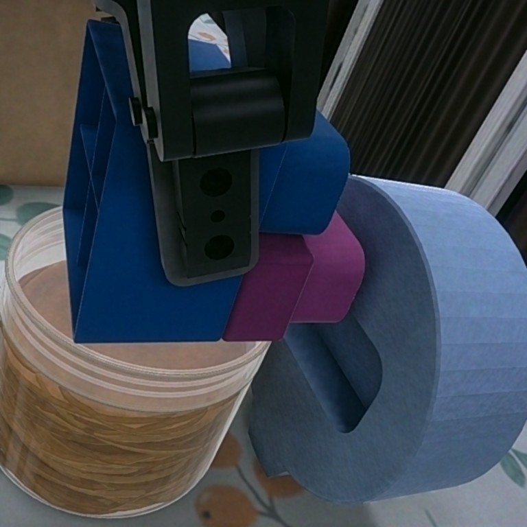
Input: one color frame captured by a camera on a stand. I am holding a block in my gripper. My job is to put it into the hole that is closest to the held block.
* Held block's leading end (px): [316, 239]
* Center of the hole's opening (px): [320, 334]
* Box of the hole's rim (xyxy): [272, 248, 381, 433]
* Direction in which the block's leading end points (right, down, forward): [0.91, 0.05, 0.42]
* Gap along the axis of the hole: 5 mm
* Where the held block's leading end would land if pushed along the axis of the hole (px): [329, 240]
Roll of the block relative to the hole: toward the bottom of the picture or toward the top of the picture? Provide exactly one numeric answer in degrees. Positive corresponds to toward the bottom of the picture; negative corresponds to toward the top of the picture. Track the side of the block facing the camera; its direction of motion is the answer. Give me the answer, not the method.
-1
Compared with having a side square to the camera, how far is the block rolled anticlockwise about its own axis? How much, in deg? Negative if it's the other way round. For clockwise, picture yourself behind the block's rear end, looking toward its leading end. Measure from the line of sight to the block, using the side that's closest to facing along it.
-33
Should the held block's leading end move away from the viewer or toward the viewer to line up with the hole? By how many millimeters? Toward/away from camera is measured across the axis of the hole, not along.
3 mm away
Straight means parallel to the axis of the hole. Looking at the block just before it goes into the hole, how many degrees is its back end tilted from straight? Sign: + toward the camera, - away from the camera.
-5°
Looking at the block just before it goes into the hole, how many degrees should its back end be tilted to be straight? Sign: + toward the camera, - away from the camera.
+5°
